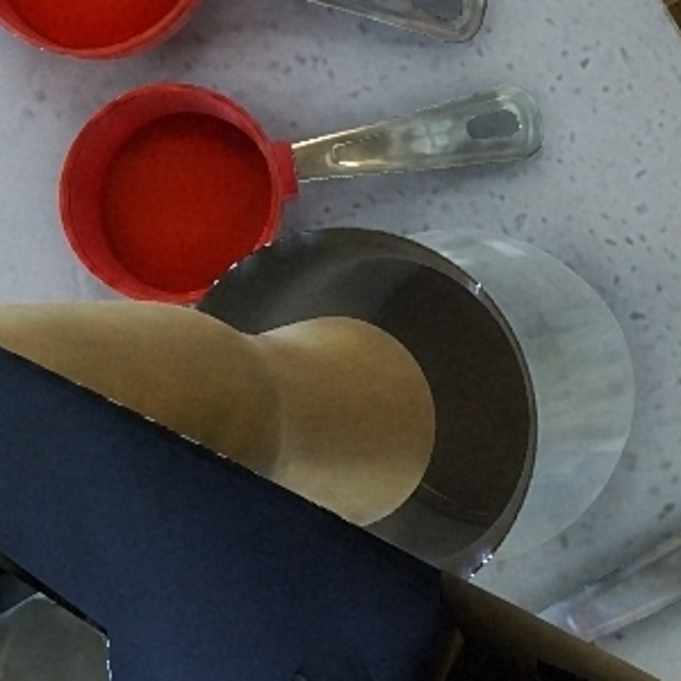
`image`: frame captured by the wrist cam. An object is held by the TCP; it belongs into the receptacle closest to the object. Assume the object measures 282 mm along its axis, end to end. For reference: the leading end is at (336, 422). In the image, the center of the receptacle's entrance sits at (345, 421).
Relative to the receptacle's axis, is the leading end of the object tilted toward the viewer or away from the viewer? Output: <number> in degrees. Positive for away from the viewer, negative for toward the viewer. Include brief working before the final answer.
Leading end at (336, 422)
50 mm back along its center line: (247, 424)
If it were straight, that would be at (260, 440)
The difference has a component of 8.9 px away from the viewer
At about 5.32 px/mm, that's 8.9 / 5.32 = 1.7 mm
Its back end leans asin(1.7 / 50) = 2° that way, so its leading end points toward the viewer
Answer: -2
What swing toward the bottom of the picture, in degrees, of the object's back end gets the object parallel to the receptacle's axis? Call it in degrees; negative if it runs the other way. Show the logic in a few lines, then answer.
Leading end at (336, 422)
50 mm back along its center line: (247, 424)
If it were straight, that would be at (260, 440)
The difference has a component of 17.6 px toward the top of the picture
At about 5.69 px/mm, that's 17.6 / 5.69 = 3.1 mm
Its back end leans asin(3.1 / 50) = 4° that way, so its leading end points toward the bottom of the picture
Answer: 4
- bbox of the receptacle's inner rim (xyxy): [166, 231, 533, 614]
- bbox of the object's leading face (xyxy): [241, 318, 436, 527]
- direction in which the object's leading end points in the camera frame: [0.37, 0.14, 0.92]
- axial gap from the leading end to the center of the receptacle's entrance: 5.7 mm
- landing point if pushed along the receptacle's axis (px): (344, 420)
